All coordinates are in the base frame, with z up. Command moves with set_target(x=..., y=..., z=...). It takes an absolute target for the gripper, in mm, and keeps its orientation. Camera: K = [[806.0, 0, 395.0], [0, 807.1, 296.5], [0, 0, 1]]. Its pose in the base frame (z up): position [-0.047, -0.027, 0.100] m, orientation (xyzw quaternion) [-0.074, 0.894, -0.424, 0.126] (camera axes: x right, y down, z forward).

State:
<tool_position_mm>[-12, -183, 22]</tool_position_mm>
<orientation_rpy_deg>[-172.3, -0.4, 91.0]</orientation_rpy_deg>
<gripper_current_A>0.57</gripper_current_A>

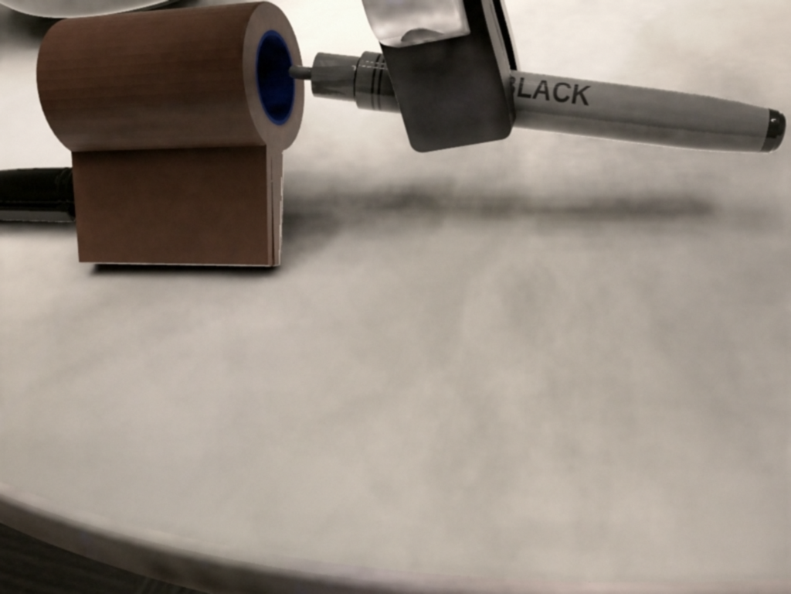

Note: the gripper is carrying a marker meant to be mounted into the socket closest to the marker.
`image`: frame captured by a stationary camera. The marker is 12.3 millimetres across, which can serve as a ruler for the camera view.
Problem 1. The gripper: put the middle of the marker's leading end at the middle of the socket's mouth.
set_target(x=-10, y=-180, z=22)

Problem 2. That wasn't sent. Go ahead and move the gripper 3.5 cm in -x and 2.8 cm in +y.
set_target(x=-47, y=-155, z=22)
